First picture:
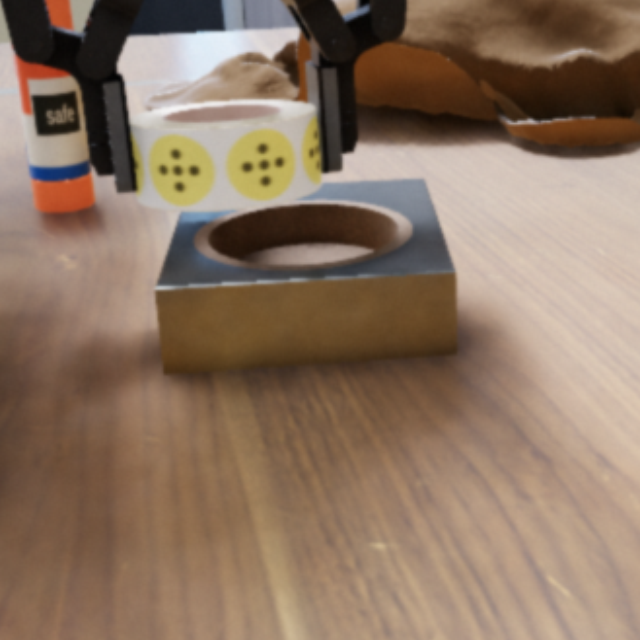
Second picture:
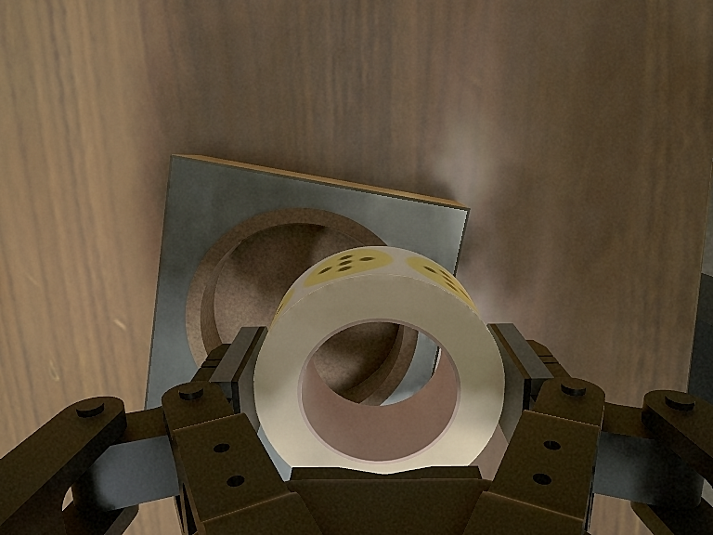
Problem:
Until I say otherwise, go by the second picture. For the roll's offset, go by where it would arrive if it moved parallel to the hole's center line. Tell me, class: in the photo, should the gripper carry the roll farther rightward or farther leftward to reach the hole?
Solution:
It should carry it farther leftward.
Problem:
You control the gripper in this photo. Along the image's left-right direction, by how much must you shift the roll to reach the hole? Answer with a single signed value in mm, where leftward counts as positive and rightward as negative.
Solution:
+24 mm
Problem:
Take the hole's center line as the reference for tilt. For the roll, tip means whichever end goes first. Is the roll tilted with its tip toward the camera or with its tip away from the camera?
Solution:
It's tilted 5° with its tip toward the camera.
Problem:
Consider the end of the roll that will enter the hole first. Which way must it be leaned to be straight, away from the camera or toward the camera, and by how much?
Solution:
Away from the camera, 5°
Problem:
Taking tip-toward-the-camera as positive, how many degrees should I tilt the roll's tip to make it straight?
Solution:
-5 degrees
